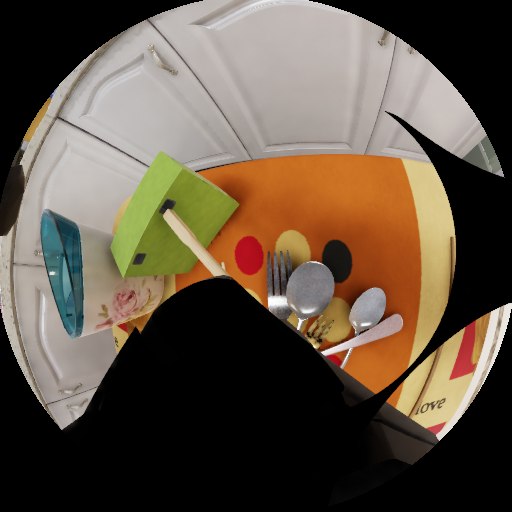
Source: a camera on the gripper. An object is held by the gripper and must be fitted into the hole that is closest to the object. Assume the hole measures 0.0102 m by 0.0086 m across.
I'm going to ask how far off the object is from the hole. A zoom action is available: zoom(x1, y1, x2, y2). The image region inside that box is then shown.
zoom(100, 160, 200, 260)
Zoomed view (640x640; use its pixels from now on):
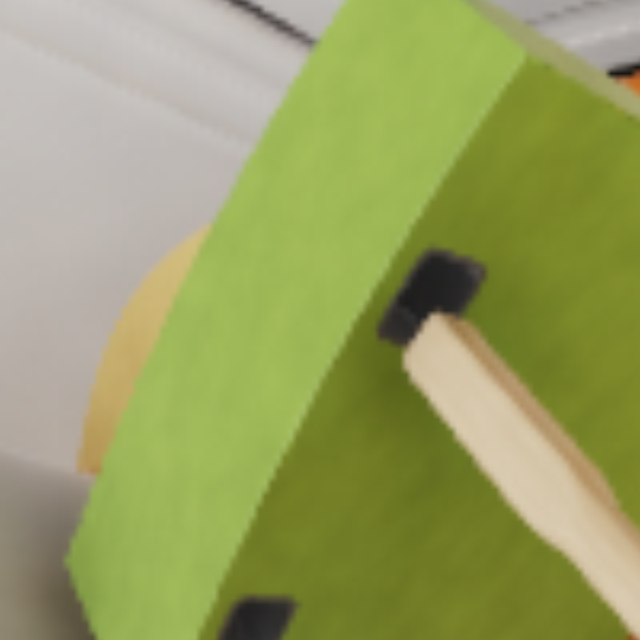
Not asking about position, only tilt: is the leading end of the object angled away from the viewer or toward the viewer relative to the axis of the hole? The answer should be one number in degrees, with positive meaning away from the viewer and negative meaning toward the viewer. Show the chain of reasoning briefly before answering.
Leading end at [431, 338]
30 mm back along its center line: [587, 524]
If it were straight, that would be at [585, 524]
The difference has a component of 1.2 px away from the viewer
At about 6.12 px/mm, that's 1.2 / 6.12 = 0.2 mm
Its rear end leans asin(0.2 / 30) = 0° that way
Answer: 0
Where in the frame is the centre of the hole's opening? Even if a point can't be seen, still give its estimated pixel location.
[431, 301]
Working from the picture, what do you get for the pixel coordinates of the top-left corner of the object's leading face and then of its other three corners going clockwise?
[429, 304], [468, 315], [434, 372], [395, 362]
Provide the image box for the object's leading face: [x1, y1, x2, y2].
[395, 304, 468, 372]
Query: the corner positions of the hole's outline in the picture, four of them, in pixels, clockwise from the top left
[427, 251], [484, 272], [436, 348], [378, 332]
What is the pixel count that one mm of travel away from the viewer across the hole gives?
6.6
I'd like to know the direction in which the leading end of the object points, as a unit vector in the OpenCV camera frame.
[-0.70, -0.66, 0.26]
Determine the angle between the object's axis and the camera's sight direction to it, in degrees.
45
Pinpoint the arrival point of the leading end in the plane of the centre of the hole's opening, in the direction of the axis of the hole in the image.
[406, 307]
